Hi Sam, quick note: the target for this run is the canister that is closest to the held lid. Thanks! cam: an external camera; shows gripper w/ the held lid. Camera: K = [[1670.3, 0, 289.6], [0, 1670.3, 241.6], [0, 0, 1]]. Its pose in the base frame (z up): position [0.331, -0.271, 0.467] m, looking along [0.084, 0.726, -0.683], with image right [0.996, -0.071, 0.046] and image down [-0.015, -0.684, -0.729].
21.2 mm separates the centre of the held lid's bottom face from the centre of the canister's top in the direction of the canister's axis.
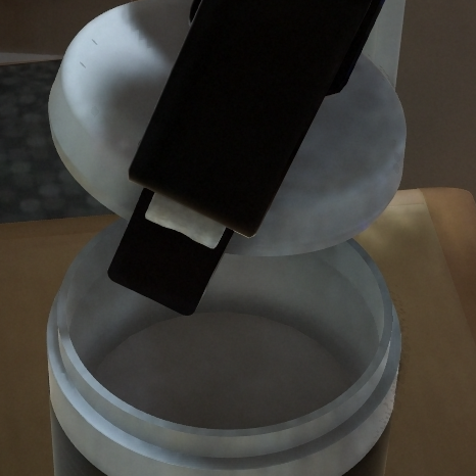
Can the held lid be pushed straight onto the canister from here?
No. Tilt the held lid's rear end 10° left and 4° toward the camera, pivoting on its bottom. Move the held lid 1.0 mm right and 34.3 mm toward the camera. Then slide it straight on.
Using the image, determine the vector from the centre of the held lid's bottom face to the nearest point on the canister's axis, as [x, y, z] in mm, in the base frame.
[-1.1, -34.3, 0.0]
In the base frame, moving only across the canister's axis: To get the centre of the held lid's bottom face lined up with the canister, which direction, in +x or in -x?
-x
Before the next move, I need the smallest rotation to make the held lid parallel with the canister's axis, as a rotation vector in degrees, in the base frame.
[3, -10, 0]
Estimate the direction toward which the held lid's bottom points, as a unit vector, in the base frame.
[-0.17, -0.05, -0.98]
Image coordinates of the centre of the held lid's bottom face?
(225, 139)
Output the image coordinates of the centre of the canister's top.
(225, 305)
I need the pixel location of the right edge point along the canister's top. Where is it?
(395, 309)
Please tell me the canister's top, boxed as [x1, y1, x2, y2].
[59, 194, 392, 435]
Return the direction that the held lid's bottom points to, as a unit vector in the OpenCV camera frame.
[-0.21, 0.76, 0.62]
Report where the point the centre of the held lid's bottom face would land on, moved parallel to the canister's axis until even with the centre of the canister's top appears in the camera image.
(224, 206)
